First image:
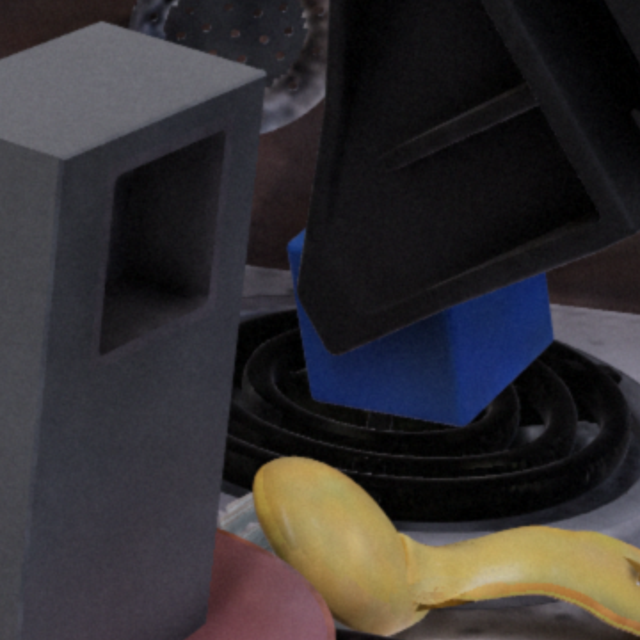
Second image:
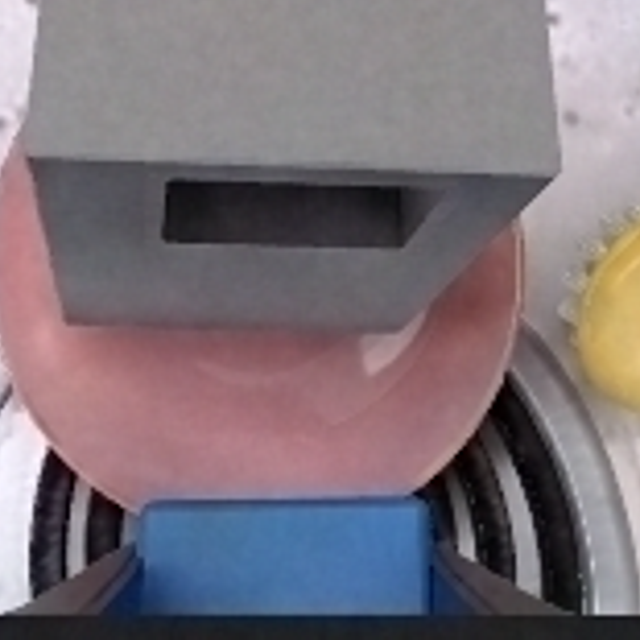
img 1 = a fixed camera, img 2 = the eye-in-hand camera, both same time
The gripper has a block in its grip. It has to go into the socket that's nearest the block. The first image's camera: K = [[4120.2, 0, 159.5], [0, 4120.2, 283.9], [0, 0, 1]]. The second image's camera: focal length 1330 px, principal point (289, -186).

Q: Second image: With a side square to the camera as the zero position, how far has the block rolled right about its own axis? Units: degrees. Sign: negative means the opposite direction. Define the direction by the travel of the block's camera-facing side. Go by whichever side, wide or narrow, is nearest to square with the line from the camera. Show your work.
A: Across its leading end, its midline runs from (163, 529) to (431, 525)
Square to the camera, that would run from (161, 526) to (431, 529)
So it's rolled about 6° left
Answer: -6

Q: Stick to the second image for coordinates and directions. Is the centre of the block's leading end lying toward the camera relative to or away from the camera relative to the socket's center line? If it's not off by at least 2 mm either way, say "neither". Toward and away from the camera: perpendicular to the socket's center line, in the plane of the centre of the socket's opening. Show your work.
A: The second image: leading end at (296, 527), socket at (294, 217)
The first image: leading end at (344, 280), socket at (163, 241)
Let g be the gap along the axis, d the offset away from the second image's camera, and s the offset to the right in the second image
s ≈ 0.3 mm
In the second image it looks 33.2 mm out along the axis: 0.97 g + 0.24 d = 33.2
In the first image it looks -3.3 mm across the axis (down is positive): 0.86 d - 0.51 s = -3.3
Solving: g = 35.1 mm, d = -3.7 mm
Answer: toward

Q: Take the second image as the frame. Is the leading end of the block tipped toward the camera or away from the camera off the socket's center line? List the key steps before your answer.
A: If it were straight, the block would be seen about 88° from end-on
It's seen about 78° from end-on
Its tail end leans 88 - 78 = 10° toward the camera, so its leading end points away from the camera
Answer: away

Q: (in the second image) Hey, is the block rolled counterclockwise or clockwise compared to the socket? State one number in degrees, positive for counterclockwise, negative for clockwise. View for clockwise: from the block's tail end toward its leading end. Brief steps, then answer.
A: Across its leading end, its midline runs from (163, 529) to (431, 525)
Matched to the socket, that would run from (160, 522) to (429, 532)
So it's rolled about 12° counterclockwise
Answer: 12

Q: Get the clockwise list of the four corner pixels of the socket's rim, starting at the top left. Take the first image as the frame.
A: (115, 176), (226, 128), (207, 303), (98, 357)

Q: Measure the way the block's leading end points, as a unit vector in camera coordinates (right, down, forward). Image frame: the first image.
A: [-0.82, -0.13, 0.55]

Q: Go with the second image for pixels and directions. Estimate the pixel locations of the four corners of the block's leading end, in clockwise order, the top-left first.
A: (138, 497), (428, 493), (435, 554), (184, 557)

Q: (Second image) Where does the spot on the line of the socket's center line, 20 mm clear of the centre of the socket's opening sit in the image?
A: (293, 386)

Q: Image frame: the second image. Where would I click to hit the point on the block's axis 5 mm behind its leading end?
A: (295, 578)

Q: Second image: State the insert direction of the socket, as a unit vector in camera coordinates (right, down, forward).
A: [0.01, -0.86, 0.51]

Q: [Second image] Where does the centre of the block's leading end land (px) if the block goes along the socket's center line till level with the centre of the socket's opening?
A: (297, 210)

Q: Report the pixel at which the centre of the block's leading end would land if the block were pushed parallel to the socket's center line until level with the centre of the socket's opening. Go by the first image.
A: (164, 221)

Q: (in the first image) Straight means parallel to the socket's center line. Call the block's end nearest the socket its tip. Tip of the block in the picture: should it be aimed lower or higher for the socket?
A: higher
